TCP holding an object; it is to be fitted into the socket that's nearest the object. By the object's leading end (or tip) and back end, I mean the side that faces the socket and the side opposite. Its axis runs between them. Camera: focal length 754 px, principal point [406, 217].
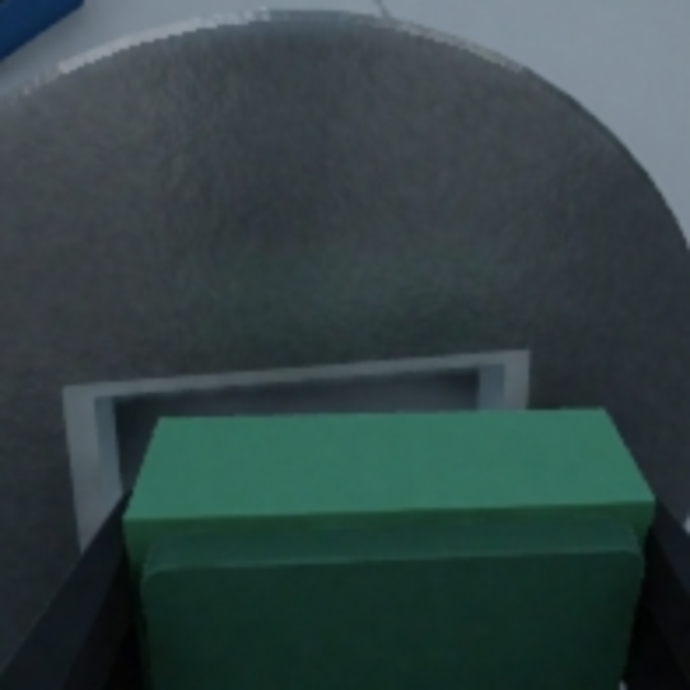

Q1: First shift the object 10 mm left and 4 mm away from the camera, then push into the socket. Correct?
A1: No. Tilt the object's back end 7° right and 5° toward the camera, pivoting on its leading end. Then make that move, and guide it straight in.
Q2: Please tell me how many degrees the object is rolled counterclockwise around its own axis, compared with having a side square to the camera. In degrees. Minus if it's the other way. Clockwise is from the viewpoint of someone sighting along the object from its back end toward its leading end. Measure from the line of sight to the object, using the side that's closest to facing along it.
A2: -6
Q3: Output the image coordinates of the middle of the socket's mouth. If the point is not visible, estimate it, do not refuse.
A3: [312, 473]
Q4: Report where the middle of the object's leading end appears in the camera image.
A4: [385, 501]
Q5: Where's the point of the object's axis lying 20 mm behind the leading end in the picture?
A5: [395, 615]
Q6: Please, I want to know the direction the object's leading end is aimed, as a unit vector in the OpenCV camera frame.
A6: [-0.09, -0.36, 0.93]
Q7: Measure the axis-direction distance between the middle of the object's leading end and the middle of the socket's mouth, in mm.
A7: 18 mm
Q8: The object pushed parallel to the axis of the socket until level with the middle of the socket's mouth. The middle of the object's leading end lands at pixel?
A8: [366, 436]
